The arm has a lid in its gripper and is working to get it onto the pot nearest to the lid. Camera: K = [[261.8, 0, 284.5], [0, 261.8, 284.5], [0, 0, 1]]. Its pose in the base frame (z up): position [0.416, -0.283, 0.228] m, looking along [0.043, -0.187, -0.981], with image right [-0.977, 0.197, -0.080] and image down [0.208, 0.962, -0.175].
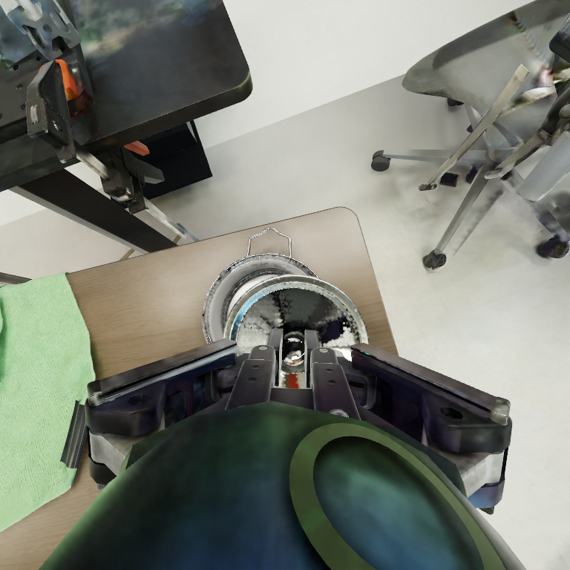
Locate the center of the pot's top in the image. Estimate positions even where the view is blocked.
(265, 316)

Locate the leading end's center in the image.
(294, 346)

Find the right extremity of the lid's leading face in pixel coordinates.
(357, 346)

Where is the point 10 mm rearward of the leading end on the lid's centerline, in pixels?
(293, 351)

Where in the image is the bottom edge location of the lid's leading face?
(295, 404)

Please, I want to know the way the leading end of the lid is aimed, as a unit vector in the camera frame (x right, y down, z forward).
[0.09, -0.10, 0.99]

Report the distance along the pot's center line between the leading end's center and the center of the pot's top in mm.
Unclear from nearly end-on: about 7 to 28 mm. A side view would settle it.

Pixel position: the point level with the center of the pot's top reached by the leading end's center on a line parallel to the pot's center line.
(295, 345)

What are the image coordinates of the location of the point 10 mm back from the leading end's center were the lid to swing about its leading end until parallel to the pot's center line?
(293, 346)

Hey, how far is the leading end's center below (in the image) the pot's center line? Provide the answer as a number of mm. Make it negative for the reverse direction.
21.3

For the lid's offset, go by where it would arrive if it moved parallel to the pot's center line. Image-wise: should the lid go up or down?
Up

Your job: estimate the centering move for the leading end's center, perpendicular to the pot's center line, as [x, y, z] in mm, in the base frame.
[17.3, -25.2, 0.0]

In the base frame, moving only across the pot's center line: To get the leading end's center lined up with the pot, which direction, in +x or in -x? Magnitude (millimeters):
+x, 17.3 mm

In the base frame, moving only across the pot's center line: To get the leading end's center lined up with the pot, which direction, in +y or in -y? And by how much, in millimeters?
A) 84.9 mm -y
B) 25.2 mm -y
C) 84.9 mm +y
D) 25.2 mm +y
B

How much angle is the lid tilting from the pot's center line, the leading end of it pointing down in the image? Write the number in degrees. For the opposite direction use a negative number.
-16

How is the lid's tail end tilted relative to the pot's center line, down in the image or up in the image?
Down

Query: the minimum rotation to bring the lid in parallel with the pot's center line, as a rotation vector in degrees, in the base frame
[16, -4, 0]

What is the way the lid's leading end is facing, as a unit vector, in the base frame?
[-0.07, -0.27, -0.96]

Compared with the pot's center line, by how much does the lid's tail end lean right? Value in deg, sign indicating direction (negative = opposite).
-1

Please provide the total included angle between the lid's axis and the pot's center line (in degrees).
16 degrees

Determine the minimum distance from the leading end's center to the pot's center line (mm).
30.6 mm
